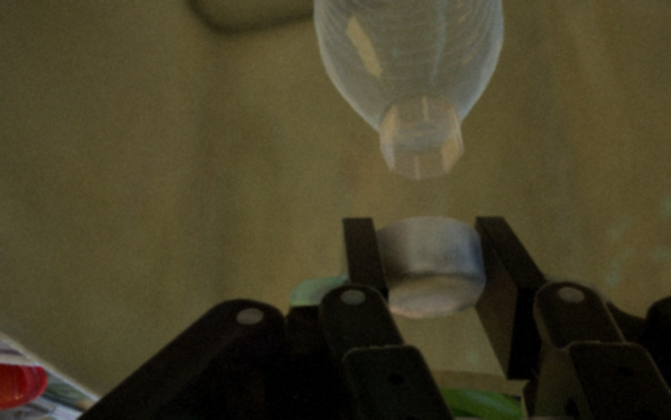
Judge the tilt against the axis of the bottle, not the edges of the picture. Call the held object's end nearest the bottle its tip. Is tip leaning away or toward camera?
toward
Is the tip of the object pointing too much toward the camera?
Yes
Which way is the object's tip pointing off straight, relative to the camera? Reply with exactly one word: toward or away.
toward
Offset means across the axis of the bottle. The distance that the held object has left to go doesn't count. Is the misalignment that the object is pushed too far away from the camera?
No
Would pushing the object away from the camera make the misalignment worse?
No
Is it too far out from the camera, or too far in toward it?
Too far in toward the camera, 2.3 mm.
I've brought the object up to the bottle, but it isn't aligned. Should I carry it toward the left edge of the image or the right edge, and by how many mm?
The right edge, 2.2 mm
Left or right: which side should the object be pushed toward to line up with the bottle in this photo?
right
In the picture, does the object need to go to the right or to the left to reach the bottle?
It needs to go to the right.
